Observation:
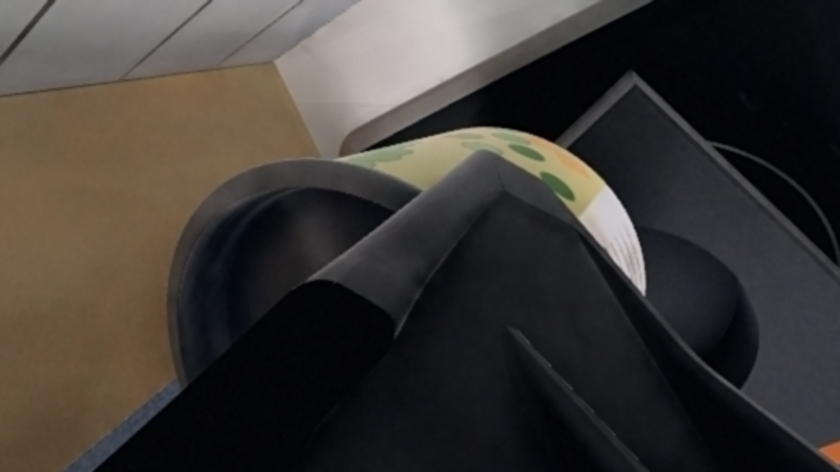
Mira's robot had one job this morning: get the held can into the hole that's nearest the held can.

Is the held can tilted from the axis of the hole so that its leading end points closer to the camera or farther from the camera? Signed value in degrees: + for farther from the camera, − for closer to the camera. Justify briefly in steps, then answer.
Leading end at (480, 277)
10 mm back along its center line: (463, 294)
If it were straight, that would be at (469, 299)
The difference has a component of 3.1 px closer to the camera
At about 4.32 px/mm, that's 3.1 / 4.32 = 0.7 mm
Its rear end leans asin(0.7 / 10) = 4° that way, so its leading end points farther from the camera
Answer: 4

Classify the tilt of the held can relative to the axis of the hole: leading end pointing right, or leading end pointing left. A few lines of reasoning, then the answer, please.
Leading end at (480, 277)
10 mm back along its center line: (463, 294)
If it were straight, that would be at (469, 299)
The difference has a component of 7.5 px left
At about 4.98 px/mm, that's 7.5 / 4.98 = 1.5 mm
Its rear end leans asin(1.5 / 10) = 9° that way, so its leading end points right
Answer: Right

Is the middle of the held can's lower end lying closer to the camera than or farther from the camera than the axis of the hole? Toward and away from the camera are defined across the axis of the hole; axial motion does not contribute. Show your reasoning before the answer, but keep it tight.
Leading end at (480, 277), hole at (608, 339)
Gap along the axis ≈ 32.7 mm
Pushed straight in, it lands at (506, 226)
Its miss has a component of 91.7 px closer to the camera
Scale that way ≈ 3.28 px/mm
Offset = 91.7 / 3.28 = 28.0 mm
Answer: Closer
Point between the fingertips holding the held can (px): (349, 313)
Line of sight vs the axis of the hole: 31°
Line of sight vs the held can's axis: 29°
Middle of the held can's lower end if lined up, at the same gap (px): (607, 416)
